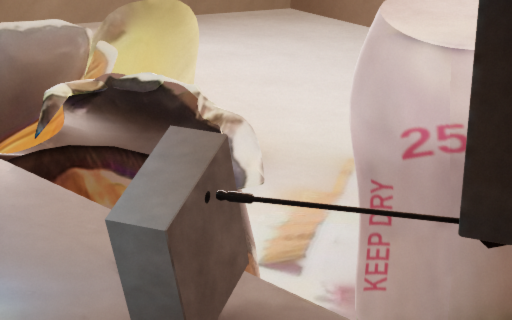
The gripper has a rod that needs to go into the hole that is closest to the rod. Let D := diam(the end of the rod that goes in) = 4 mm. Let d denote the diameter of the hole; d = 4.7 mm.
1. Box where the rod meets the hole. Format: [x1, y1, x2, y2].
[160, 120, 310, 270]
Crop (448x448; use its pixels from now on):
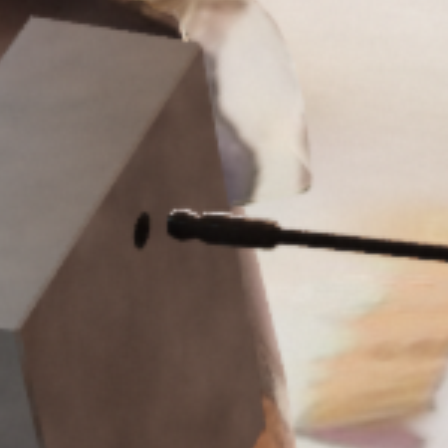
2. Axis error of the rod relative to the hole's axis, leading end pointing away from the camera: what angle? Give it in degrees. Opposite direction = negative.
0
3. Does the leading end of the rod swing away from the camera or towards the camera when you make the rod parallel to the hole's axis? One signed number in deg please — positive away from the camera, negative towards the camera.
0
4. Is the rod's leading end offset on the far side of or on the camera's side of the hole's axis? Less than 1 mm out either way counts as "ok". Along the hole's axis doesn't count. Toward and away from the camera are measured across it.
camera's side
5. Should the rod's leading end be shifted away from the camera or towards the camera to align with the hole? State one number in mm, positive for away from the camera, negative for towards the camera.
7.0
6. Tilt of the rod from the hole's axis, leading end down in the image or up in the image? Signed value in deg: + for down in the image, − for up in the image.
3
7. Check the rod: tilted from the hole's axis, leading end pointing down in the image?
yes
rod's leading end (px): (168, 224)
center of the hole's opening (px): (142, 230)
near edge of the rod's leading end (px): (162, 222)
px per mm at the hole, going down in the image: 8.2
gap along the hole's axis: 6.2 mm
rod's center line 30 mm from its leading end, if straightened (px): (403, 264)
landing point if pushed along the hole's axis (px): (121, 215)
